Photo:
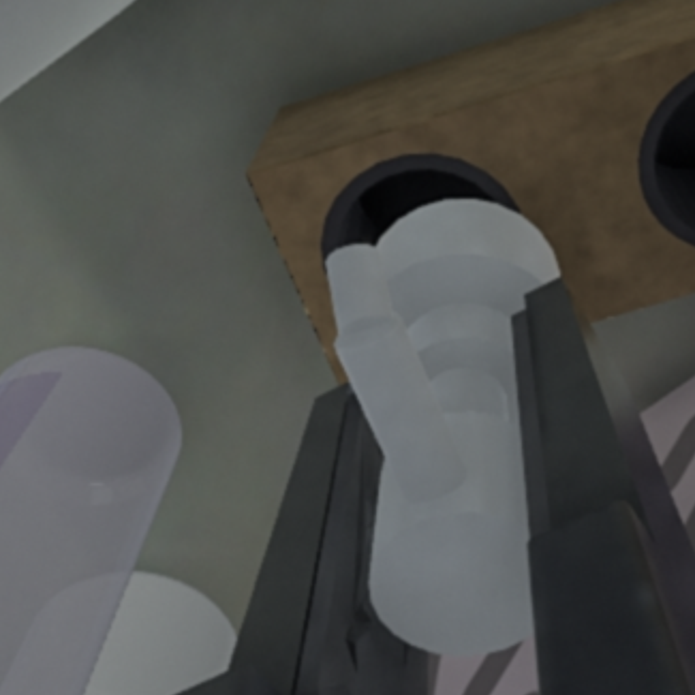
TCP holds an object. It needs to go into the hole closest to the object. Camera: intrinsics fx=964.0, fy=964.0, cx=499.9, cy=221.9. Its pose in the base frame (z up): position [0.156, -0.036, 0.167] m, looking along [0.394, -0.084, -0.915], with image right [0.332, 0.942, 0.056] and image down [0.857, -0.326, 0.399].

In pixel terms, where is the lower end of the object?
x=463, y=286
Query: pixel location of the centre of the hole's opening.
x=425, y=252
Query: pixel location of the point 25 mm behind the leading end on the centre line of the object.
x=462, y=394
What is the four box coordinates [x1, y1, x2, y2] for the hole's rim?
[337, 169, 512, 330]
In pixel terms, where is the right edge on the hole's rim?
x=514, y=252
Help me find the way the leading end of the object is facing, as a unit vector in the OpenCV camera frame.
[-0.03, -0.39, 0.92]
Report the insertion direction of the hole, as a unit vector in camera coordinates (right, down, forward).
[-0.06, -0.40, 0.92]
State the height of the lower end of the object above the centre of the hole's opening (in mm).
23.2
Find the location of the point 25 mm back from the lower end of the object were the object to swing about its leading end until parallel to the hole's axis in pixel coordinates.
x=468, y=396
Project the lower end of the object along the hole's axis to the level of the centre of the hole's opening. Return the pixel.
x=459, y=215
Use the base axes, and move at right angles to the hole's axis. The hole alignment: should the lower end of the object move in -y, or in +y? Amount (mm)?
7.0 mm -y
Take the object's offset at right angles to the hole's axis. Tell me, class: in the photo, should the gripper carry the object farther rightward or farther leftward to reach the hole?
It should carry it farther leftward.
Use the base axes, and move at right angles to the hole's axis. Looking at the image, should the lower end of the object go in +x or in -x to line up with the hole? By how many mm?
3.9 mm +x
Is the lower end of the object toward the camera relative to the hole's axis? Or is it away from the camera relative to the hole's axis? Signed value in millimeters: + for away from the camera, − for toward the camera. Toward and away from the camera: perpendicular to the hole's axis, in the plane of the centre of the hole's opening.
-6.1
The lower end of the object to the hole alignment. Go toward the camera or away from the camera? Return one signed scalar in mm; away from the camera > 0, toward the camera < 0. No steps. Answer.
6.1
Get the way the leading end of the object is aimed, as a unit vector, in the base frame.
[0.02, 0.02, -1.00]
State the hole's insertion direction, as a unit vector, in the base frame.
[0.00, 0.00, -1.00]
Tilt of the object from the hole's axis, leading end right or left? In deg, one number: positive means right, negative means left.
1
